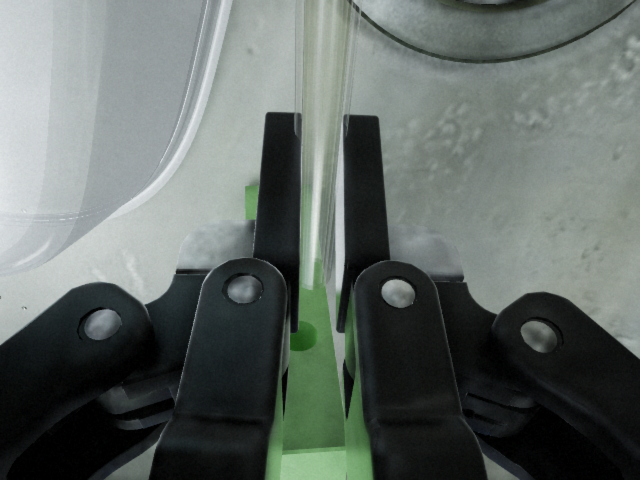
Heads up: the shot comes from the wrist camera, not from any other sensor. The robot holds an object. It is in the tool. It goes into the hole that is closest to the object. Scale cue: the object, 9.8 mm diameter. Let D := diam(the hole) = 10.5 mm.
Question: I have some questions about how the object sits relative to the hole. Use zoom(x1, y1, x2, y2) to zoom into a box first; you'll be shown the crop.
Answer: zoom(180, 120, 490, 430)
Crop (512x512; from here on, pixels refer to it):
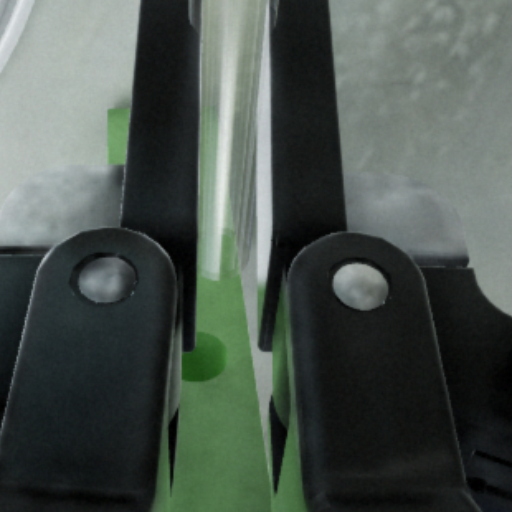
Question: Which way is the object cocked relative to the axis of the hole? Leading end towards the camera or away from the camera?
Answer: Away
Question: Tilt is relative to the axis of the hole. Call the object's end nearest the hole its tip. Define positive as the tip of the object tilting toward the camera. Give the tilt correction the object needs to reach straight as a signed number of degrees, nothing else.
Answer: 15
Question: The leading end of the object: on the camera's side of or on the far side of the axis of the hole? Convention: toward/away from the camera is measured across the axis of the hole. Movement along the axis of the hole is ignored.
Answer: Far side
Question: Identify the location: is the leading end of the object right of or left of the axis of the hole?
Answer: Right
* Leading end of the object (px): (218, 253)
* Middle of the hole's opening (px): (195, 356)
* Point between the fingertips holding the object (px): (228, 55)
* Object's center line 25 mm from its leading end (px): (224, 159)
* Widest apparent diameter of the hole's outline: 65 px
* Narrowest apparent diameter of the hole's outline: 50 px
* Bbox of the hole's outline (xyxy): [163, 331, 228, 381]
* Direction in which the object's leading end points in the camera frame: [-0.04, 0.56, 0.83]
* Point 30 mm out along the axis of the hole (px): (198, 216)
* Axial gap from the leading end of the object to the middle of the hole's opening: 15 mm
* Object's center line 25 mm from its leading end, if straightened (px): (223, 124)
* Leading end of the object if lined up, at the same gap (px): (197, 290)
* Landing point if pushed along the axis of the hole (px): (215, 319)
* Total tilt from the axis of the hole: 15 degrees
